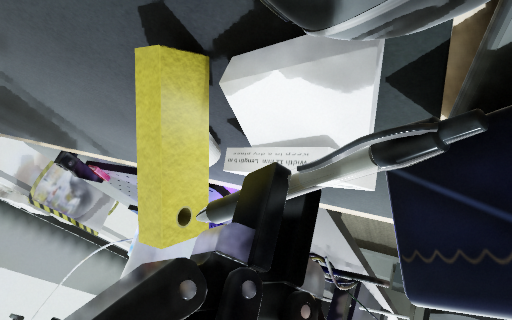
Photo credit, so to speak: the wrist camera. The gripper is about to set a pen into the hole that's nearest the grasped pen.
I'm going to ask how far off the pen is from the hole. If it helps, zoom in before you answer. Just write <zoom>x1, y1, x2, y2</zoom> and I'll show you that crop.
<zoom>150, 180, 250, 280</zoom>
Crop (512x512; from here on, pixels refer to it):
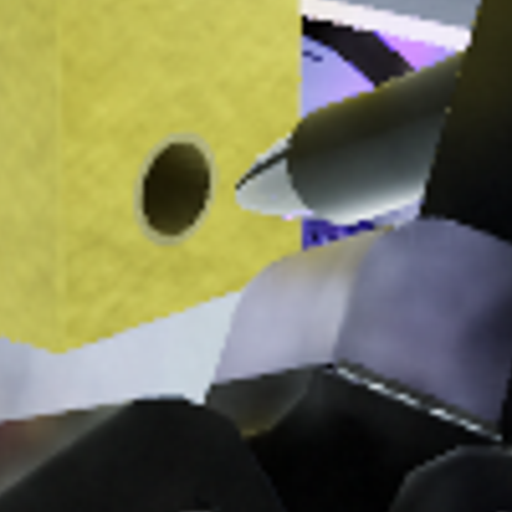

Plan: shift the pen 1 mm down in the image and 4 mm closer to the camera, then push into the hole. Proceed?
No. Swing the pen's rear end 14.5 deg down in the image and 23.5 deg farther from the camera, pivoting on its leading end. Then make that move, and push it straight in.
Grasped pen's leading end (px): (250, 192)
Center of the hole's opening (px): (176, 188)
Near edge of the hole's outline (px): (143, 181)
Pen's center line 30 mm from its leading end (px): (405, 139)
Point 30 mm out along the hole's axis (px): (405, 242)
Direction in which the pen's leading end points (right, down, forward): [-0.58, 0.28, 0.77]
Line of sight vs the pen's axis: 28.5 deg
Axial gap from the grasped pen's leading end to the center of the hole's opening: 7 mm
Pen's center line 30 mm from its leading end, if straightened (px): (487, 246)
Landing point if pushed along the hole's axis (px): (204, 181)
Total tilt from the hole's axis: 27.4 deg
